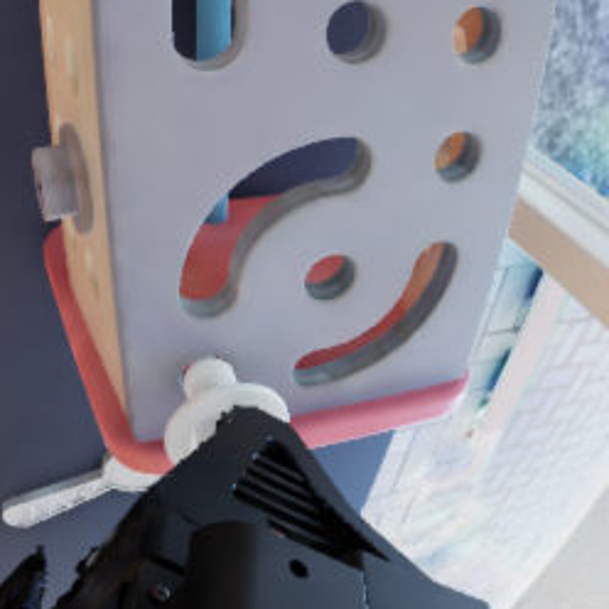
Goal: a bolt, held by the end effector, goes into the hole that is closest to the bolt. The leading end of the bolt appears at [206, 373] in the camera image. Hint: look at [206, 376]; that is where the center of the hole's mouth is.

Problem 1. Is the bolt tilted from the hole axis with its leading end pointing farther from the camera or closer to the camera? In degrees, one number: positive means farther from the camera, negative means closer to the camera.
1
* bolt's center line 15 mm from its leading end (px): [218, 409]
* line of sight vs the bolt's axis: 44°
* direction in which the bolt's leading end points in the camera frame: [-0.24, -0.51, 0.83]
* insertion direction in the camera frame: [-0.25, -0.52, 0.82]
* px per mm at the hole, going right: 3.4
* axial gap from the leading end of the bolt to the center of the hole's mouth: 0.6 mm
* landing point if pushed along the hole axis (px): [205, 372]
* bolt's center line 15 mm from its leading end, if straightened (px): [219, 409]
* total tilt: 1°
